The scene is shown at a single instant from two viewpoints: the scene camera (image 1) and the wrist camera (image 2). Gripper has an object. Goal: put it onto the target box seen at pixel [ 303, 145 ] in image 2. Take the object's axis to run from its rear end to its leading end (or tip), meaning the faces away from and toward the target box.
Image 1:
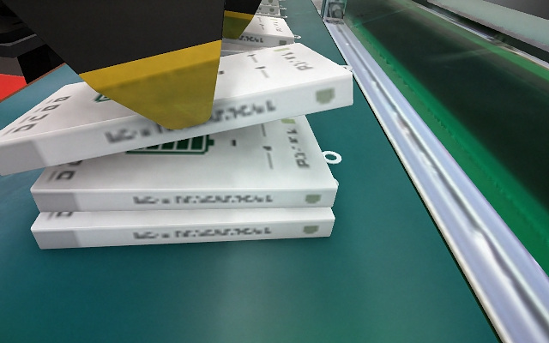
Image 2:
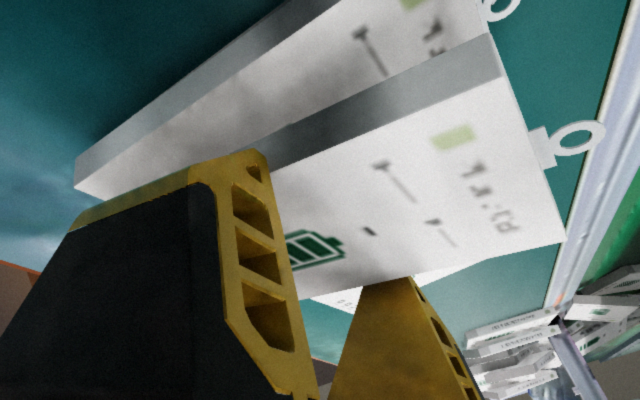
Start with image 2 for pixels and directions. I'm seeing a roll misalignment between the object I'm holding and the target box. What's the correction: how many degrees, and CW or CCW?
4° CW
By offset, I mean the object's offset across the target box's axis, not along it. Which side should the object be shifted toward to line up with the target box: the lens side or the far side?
the lens side
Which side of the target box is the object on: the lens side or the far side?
the far side
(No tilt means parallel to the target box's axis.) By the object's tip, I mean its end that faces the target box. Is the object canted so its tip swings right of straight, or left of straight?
Right
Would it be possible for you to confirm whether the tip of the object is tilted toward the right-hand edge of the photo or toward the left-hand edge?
It is tilted toward the right-hand edge.
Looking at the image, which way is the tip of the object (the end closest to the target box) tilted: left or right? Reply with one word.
right
